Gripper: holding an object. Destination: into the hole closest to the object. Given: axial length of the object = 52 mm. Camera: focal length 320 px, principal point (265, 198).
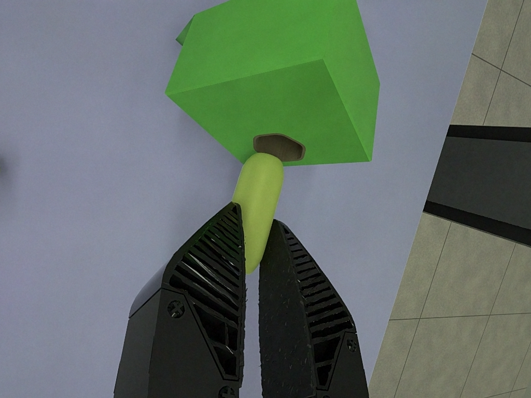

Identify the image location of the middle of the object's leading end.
(267, 158)

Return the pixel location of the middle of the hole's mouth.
(278, 148)

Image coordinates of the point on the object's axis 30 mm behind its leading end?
(249, 220)

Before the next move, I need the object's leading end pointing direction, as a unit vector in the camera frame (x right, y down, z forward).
[0.27, -0.93, 0.24]

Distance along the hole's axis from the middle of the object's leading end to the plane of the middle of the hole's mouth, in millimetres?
5.2 mm

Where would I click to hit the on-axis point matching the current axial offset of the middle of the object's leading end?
(276, 158)

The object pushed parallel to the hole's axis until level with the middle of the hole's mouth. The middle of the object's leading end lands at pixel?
(270, 148)

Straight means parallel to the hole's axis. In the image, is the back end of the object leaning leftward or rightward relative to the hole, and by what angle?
Leftward, 3.3°

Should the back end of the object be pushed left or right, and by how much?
Right, 3.3°

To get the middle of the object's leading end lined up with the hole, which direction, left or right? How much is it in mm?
Right, 3.9 mm

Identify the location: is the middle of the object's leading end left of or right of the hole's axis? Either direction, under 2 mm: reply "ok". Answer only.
Left

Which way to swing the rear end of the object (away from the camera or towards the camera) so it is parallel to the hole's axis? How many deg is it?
Towards, 5.8°

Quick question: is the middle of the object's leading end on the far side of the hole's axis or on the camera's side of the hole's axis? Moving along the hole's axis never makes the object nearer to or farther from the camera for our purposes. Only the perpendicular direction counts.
Far side

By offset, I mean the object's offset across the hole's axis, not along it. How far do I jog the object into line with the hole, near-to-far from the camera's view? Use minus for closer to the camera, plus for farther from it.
-2.1 mm
